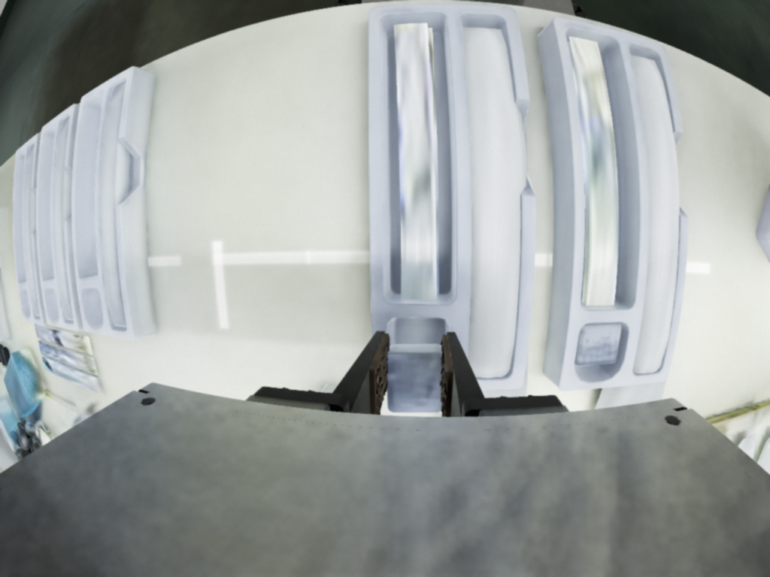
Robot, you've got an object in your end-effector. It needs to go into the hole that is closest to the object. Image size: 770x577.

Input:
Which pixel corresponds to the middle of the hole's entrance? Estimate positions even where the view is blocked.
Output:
[418, 348]
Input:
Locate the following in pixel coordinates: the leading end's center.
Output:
[416, 372]
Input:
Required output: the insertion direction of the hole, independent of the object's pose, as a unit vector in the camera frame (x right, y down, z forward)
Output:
[0.14, -0.18, 0.97]
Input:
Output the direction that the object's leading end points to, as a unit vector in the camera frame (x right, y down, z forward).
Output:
[0.13, -0.10, 0.99]
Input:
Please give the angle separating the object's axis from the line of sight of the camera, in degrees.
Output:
20°
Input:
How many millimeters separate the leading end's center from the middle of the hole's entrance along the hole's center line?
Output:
18 mm
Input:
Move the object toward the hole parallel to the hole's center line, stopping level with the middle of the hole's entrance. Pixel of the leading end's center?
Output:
[417, 359]
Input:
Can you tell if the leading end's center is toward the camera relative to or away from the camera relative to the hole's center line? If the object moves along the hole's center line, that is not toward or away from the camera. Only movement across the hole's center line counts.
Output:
Away
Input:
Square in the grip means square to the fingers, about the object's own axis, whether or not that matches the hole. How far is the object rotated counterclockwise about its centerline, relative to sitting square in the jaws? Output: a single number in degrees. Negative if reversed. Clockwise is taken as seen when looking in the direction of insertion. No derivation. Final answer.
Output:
+2
